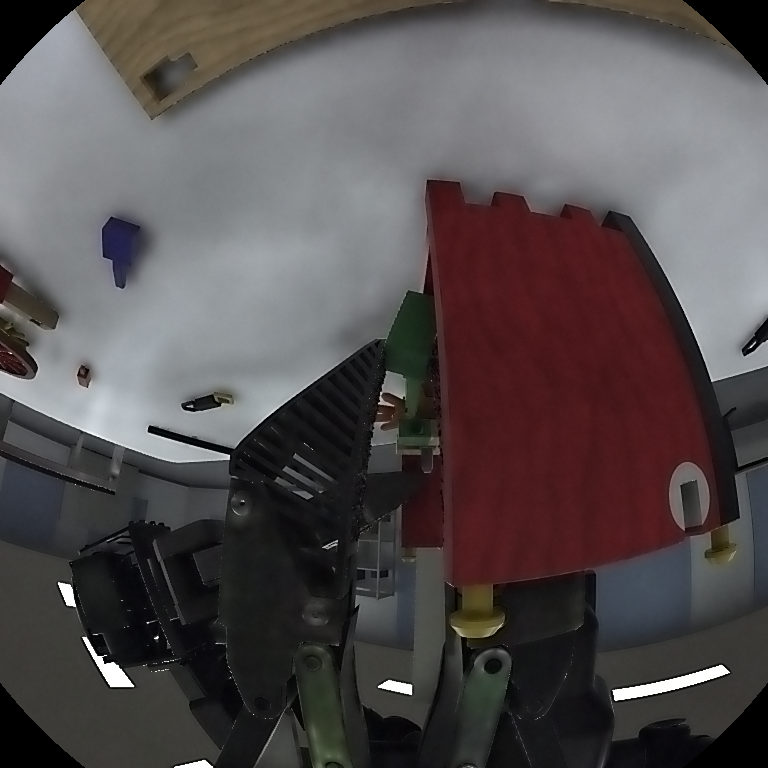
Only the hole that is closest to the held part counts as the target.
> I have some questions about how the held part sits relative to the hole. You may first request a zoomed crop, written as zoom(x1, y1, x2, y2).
zoom(360, 360, 460, 460)
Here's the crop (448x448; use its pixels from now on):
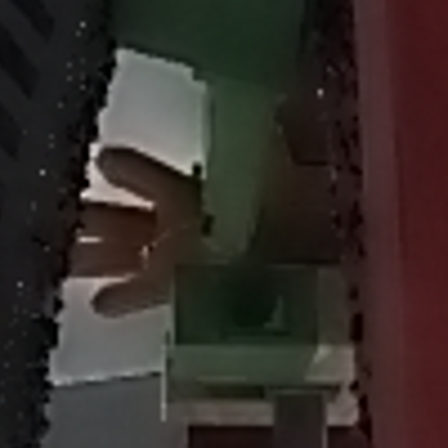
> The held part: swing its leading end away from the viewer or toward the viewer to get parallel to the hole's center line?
away
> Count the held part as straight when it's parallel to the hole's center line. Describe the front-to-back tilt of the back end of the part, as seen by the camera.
Leaning away from the camera
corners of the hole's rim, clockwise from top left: [227, 281], [286, 282], [286, 330], [226, 329]
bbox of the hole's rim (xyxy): [226, 281, 286, 330]
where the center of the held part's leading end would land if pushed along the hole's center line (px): [224, 256]
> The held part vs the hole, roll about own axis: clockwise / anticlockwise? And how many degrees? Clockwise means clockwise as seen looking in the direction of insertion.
17° clockwise
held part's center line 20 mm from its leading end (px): [237, 152]
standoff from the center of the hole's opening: 2.1 mm
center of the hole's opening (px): [256, 305]
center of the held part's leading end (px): [225, 248]
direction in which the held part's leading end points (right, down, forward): [0.01, 0.52, 0.85]
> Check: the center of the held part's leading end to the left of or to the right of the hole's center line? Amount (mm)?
4.5 mm left
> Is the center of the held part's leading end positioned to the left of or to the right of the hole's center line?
left
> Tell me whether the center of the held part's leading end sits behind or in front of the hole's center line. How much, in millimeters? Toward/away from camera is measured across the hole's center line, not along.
4.6 mm behind
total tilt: 5°
